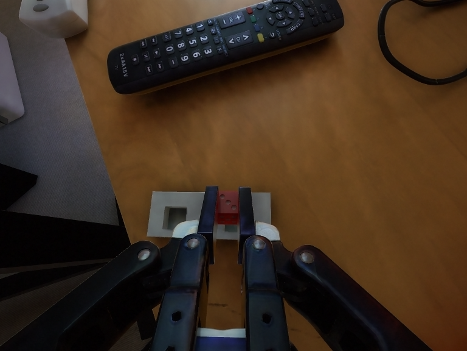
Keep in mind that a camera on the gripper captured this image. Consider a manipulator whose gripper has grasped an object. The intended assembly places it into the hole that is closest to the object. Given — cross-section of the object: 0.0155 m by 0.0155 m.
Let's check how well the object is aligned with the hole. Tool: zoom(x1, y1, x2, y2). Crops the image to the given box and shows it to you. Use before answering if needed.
zoom(190, 170, 290, 270)
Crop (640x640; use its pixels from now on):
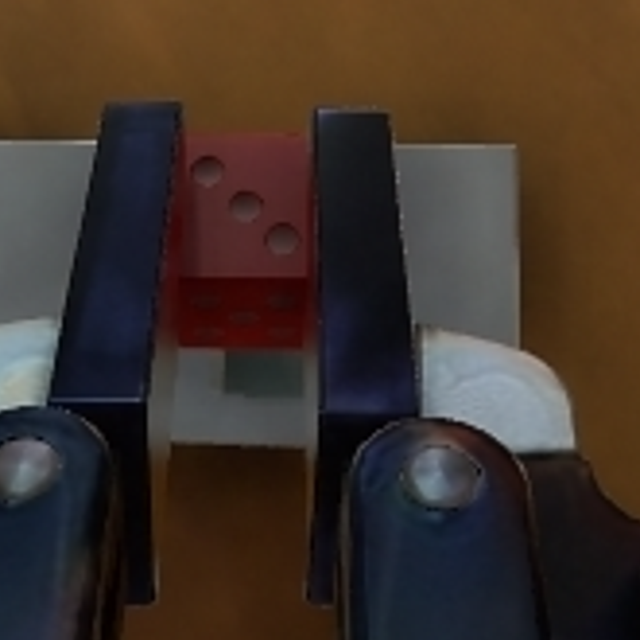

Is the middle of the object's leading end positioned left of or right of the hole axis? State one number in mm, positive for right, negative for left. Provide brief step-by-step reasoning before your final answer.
Leading end at (246, 278), hole at (288, 317)
Gap along the axis ≈ 20.2 mm
Pushed straight in, it lands at (271, 298)
Its miss has a component of 16.8 px left
Scale that way ≈ 8.86 px/mm
Offset = 16.8 / 8.86 = 1.9 mm
=> -1.9

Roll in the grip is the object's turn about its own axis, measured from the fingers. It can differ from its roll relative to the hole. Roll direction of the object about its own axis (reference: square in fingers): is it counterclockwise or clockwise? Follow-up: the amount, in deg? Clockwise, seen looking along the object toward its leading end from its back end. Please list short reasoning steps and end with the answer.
Across its leading end, its midline runs from (168, 277) to (324, 278)
Square in the fingers, that would run from (168, 276) to (324, 279)
So it's rolled about 1° counterclockwise
=> 1° counterclockwise

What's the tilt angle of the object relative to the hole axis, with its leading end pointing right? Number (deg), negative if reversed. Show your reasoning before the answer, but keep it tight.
Leading end at (246, 278)
10 mm back along its center line: (245, 232)
If it were straight, that would be at (231, 265)
The difference has a component of 12.8 px right
At about 10.6 px/mm, that's 12.8 / 10.6 = 1.2 mm
Its back end leans asin(1.2 / 10) = 7° that way, so its leading end points left
=> -7

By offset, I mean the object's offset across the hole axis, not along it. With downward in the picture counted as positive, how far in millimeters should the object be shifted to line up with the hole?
+2.1 mm

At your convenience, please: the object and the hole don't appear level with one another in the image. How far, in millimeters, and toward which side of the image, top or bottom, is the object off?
Toward the top, 2.1 mm

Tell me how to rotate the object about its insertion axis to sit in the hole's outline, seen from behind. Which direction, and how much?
Clockwise, 3 degrees

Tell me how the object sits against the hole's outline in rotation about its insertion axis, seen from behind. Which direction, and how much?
Counterclockwise, 3 degrees

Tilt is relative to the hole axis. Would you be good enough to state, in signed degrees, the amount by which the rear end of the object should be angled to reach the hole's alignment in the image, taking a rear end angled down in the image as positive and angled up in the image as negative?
+19°

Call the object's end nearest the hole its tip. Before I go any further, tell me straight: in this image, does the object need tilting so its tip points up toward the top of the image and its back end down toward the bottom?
Yes
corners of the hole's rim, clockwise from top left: (216, 238), (367, 241), (364, 399), (209, 395)
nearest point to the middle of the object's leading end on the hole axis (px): (265, 299)
